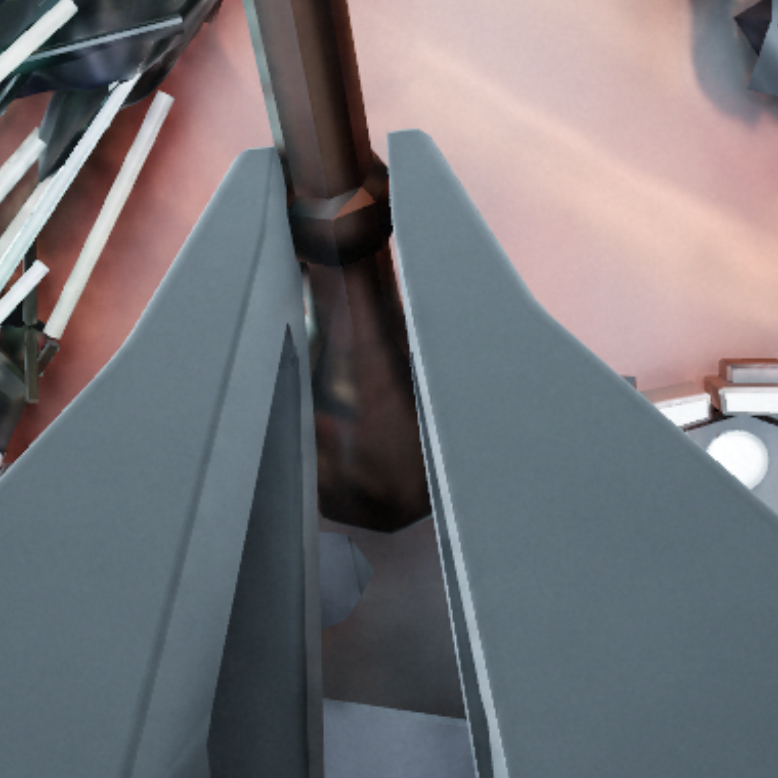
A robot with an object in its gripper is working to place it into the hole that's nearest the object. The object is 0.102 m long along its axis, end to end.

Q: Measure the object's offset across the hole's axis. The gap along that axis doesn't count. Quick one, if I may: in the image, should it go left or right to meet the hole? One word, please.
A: left

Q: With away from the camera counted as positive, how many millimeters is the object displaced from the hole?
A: 2.3 mm

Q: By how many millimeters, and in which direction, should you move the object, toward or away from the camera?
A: 2.3 mm toward the camera

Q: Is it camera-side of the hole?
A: No.

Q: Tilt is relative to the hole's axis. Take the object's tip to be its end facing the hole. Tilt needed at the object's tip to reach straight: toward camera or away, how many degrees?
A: Toward, 16°
